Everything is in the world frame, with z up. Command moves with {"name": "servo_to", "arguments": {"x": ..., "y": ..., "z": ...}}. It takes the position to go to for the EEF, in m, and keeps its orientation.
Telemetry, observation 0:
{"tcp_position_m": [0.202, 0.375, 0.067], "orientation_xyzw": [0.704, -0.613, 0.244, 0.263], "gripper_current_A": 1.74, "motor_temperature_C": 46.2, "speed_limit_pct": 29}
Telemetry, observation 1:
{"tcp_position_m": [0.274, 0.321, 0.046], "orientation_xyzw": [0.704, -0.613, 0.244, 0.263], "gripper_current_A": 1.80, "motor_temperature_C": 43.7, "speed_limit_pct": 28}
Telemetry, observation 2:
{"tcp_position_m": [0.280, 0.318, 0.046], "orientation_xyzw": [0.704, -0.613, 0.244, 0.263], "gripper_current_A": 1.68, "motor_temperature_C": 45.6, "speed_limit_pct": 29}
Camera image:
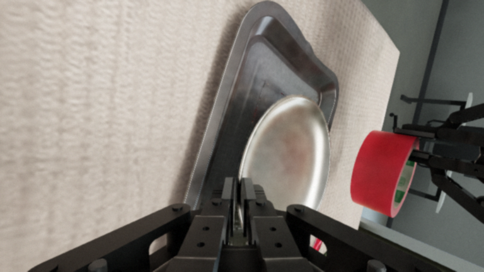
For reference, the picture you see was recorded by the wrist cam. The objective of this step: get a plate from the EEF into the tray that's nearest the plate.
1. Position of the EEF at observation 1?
[0.274, 0.321, 0.046]
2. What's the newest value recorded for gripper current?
1.68 A
